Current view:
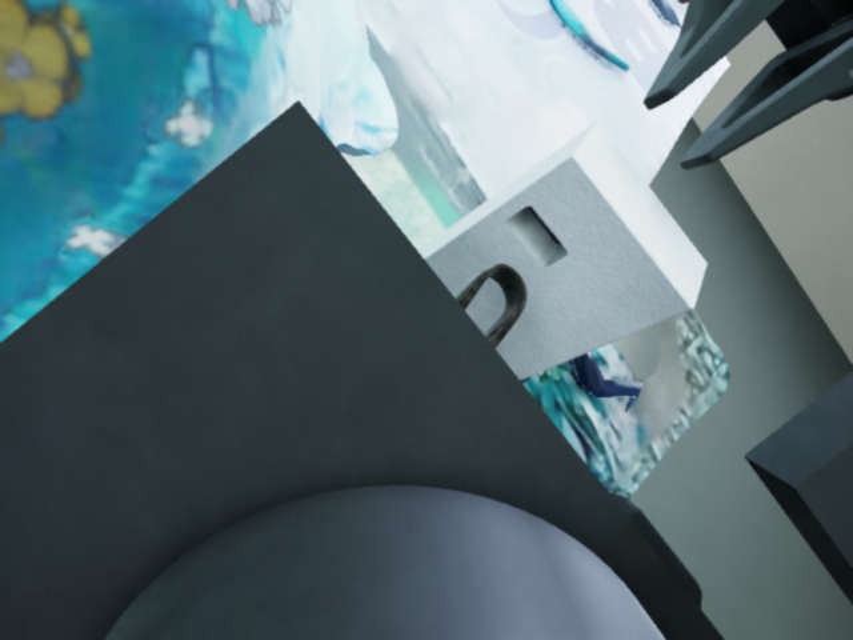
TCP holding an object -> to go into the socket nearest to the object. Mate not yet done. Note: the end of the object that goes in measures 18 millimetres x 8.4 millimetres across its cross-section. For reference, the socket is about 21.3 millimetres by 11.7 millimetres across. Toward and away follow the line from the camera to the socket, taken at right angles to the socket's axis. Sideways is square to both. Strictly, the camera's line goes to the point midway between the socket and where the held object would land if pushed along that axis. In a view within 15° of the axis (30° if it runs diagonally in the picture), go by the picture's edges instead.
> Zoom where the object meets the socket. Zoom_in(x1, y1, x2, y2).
zoom_in(440, 160, 640, 360)
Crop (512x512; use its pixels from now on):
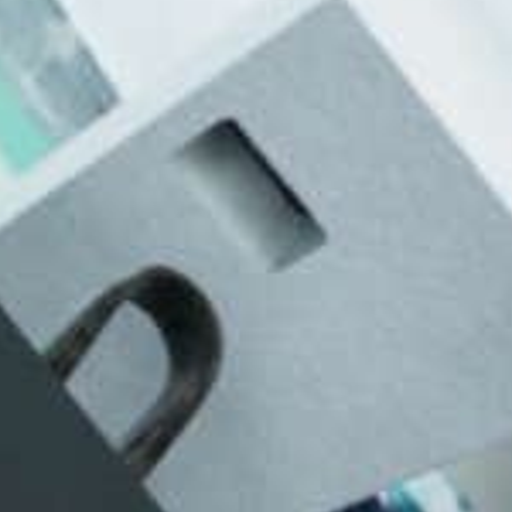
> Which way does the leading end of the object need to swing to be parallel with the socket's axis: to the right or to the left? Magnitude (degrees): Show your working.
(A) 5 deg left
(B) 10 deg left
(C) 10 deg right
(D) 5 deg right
Leading end at (182, 303)
20 mm back along its center line: (100, 399)
If it were straight, that would be at (117, 399)
The difference has a component of 14.4 px to the left
At about 8.97 px/mm, that's 14.4 / 8.97 = 1.6 mm
Its tail end leans asin(1.6 / 20) = 5° that way, so its leading end points to the right
So: A
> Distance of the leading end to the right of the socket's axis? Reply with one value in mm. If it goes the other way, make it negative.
0.6
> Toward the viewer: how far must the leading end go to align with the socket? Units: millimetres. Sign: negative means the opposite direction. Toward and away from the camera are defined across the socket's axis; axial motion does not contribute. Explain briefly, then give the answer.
Leading end at (182, 303), socket at (248, 198)
Gap along the axis ≈ 24.3 mm
Pushed straight in, it lands at (249, 204)
Its miss has a component of 4.1 px away from the viewer
Scale that way ≈ 6.42 px/mm
Offset = 4.1 / 6.42 = 0.6 mm
So: 0.6
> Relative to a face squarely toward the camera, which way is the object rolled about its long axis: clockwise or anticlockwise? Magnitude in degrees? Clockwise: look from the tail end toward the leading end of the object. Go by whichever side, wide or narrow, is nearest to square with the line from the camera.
17 deg clockwise
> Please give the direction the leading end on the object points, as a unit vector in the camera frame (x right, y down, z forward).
[0.54, -0.57, 0.62]
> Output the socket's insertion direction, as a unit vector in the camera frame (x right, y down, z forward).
[0.45, -0.57, 0.68]
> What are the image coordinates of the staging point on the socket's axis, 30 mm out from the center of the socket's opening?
(162, 323)
